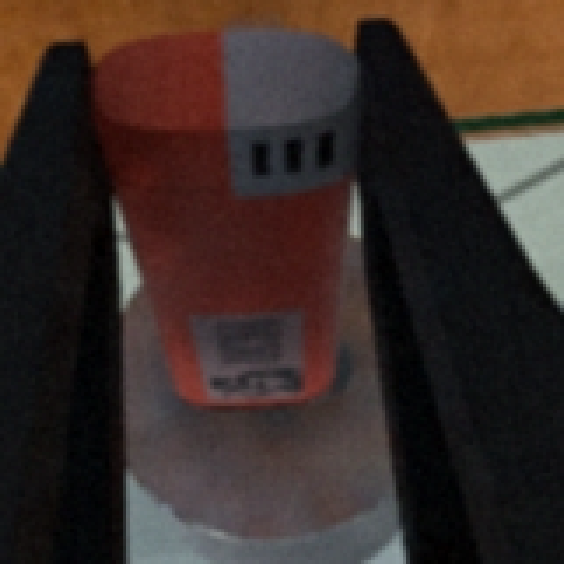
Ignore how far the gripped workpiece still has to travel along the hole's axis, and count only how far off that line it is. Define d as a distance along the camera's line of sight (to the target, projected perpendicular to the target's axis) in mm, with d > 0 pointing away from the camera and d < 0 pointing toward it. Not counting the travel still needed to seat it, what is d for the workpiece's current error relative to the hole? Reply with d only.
-2.0

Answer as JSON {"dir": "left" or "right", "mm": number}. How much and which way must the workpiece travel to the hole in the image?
{"dir": "right", "mm": 2.9}

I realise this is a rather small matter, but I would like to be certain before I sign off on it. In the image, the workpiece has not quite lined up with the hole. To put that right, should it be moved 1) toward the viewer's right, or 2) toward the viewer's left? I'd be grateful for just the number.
1

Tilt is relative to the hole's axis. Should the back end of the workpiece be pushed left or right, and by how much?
Left, 3.2°

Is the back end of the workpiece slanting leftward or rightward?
It slants rightward.

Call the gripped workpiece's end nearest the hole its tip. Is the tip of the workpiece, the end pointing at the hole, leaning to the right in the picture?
No
